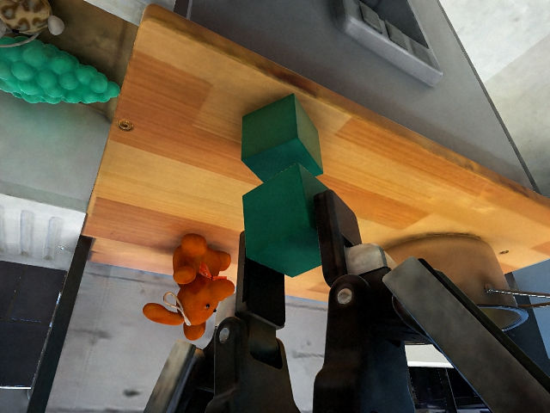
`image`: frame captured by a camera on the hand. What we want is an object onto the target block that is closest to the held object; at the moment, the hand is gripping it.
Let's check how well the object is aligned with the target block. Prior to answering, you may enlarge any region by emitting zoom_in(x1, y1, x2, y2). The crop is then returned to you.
zoom_in(210, 60, 420, 270)
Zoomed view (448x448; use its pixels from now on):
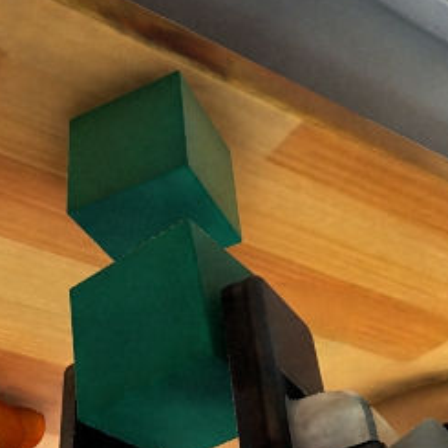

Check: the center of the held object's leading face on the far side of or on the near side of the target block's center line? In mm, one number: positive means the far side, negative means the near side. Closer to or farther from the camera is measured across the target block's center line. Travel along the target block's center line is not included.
-6.5

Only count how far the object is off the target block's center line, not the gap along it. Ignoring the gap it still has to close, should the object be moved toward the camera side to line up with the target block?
No

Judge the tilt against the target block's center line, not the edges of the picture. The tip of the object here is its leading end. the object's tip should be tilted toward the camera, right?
yes

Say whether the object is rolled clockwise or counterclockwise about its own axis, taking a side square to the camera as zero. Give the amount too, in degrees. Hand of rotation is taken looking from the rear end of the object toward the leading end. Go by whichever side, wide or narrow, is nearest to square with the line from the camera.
counterclockwise, 31 degrees

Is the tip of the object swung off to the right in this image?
No.

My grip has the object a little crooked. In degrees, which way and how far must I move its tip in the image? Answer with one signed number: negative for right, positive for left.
-5°

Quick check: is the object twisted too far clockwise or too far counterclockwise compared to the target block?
counterclockwise

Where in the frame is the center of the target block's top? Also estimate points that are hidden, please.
(157, 229)

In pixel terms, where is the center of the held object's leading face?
(170, 286)

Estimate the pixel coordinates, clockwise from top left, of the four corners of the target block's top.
(64, 213), (187, 164), (244, 243), (132, 282)

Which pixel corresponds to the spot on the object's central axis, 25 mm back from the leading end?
(188, 396)

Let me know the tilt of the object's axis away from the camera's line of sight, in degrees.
53 degrees

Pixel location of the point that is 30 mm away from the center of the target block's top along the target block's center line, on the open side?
(163, 347)

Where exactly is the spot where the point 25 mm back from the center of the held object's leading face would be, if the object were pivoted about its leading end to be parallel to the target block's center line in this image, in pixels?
(177, 400)

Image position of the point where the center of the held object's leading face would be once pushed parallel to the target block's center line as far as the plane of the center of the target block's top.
(165, 209)
